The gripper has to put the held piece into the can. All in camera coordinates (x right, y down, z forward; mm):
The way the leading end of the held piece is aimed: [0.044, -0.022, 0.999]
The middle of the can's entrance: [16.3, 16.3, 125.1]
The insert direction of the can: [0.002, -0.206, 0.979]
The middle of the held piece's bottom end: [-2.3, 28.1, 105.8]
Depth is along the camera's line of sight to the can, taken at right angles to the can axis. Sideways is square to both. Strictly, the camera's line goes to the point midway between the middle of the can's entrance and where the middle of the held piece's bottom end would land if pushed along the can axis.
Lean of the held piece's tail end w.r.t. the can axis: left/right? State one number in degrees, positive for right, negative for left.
-1

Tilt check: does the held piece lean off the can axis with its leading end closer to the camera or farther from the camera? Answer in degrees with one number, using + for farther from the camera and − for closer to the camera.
11

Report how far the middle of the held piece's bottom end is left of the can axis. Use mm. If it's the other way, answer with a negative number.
19.4

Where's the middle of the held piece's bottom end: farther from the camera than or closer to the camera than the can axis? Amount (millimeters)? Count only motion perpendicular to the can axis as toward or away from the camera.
4.7 mm farther
